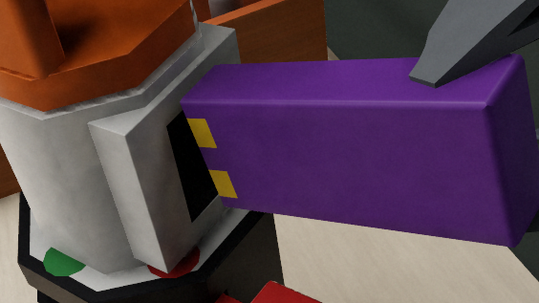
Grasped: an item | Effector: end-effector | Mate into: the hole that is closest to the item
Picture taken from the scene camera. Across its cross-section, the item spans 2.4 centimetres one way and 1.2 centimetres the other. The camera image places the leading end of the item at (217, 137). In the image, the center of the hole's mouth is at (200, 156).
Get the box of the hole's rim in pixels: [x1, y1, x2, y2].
[165, 81, 231, 225]

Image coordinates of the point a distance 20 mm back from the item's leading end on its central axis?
(318, 143)

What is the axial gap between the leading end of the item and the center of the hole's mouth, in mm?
5 mm

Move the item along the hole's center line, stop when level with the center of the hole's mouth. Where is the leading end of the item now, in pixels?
(195, 130)

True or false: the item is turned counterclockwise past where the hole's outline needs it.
False

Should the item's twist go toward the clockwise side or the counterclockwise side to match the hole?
counterclockwise

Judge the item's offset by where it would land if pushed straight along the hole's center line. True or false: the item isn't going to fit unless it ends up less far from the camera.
False

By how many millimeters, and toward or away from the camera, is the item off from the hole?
4 mm toward the camera.

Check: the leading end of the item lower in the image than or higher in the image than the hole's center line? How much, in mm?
Higher, 4 mm

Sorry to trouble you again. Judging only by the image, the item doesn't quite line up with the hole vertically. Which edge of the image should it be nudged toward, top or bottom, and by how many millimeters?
Bottom, 4 mm

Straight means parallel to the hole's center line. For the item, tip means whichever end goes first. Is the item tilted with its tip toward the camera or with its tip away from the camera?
It's tilted 8° with its tip away from the camera.

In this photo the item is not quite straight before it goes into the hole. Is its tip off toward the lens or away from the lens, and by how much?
Away from the lens, 8°

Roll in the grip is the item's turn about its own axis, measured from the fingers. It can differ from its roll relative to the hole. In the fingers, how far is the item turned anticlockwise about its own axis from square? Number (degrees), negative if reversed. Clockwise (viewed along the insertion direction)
0

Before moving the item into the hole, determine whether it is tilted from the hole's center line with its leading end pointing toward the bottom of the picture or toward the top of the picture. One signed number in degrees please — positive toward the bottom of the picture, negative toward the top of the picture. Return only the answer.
11

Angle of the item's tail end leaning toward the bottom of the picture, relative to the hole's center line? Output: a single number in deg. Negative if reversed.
-11

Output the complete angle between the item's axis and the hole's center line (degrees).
14 degrees
